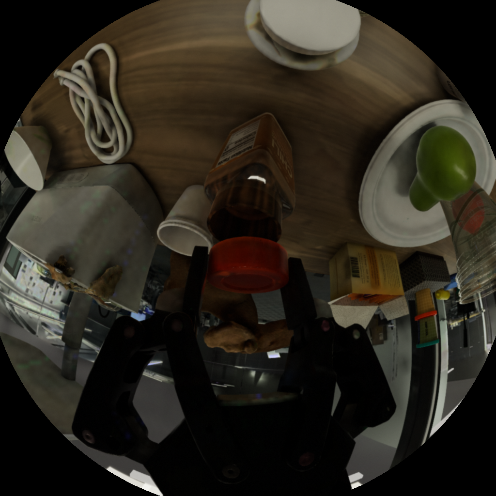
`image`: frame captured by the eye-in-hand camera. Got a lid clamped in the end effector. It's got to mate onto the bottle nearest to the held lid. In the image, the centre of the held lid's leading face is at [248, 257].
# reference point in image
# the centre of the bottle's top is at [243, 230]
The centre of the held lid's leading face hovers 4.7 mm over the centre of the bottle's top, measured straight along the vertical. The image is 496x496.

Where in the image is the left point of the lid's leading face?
[209, 255]
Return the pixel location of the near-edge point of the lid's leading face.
[253, 236]
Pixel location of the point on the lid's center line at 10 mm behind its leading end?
[248, 274]
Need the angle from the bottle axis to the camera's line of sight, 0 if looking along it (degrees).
54
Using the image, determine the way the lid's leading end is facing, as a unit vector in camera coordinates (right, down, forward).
[0.02, -0.87, 0.49]
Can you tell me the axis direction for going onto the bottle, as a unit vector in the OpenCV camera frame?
[0.13, -0.85, 0.51]
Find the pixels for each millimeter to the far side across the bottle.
1.2
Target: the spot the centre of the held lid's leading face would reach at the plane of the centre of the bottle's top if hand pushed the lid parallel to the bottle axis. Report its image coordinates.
[249, 250]
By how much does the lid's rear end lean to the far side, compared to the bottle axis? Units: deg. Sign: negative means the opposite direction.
1
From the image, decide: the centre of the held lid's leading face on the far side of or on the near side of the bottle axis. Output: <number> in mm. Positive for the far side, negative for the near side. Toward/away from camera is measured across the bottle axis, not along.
19
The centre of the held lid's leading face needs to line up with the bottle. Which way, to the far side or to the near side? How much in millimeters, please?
19 mm to the near side
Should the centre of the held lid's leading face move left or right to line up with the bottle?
left
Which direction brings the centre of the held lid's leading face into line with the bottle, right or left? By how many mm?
5 mm left
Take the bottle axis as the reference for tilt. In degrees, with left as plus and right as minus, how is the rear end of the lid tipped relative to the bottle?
-7°
